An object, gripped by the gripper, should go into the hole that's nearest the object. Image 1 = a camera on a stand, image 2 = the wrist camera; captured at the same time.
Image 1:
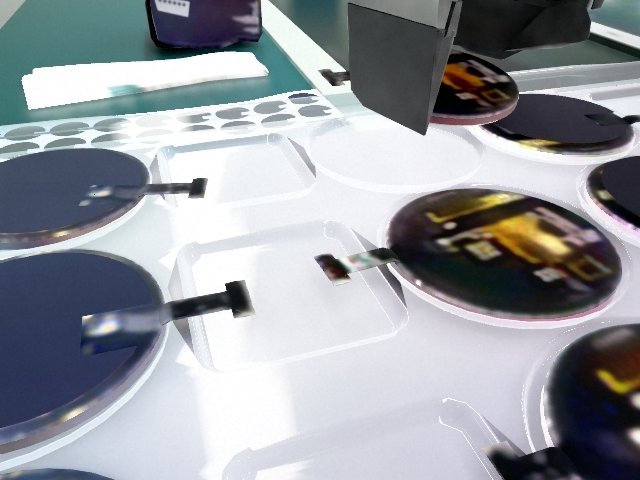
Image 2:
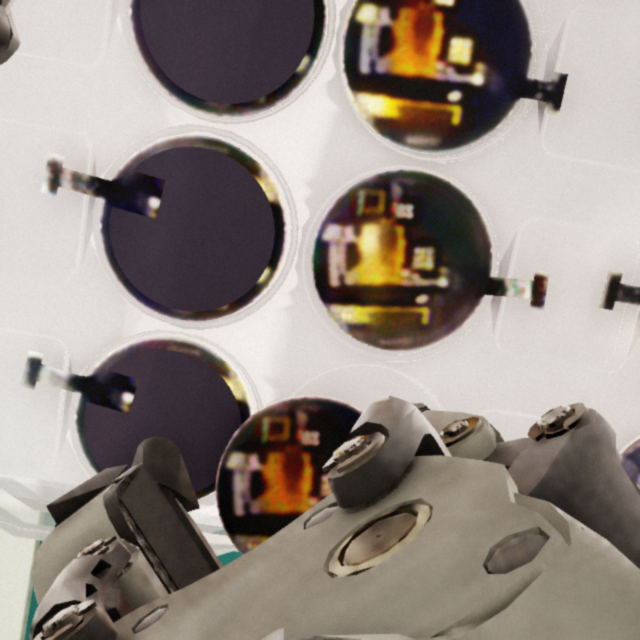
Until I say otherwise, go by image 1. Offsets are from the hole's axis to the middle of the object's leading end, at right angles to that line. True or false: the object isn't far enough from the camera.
False
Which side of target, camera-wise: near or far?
Far.
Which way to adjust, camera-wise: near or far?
Near.
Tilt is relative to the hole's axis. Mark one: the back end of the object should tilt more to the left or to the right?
left
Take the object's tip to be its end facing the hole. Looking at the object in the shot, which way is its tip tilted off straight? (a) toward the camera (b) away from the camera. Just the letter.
b
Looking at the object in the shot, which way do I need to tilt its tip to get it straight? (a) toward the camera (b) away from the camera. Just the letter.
a
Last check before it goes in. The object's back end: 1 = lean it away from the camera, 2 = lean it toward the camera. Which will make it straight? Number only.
1
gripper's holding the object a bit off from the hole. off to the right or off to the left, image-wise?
to the right
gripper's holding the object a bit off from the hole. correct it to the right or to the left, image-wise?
to the left
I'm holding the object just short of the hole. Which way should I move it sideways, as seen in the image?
Left.
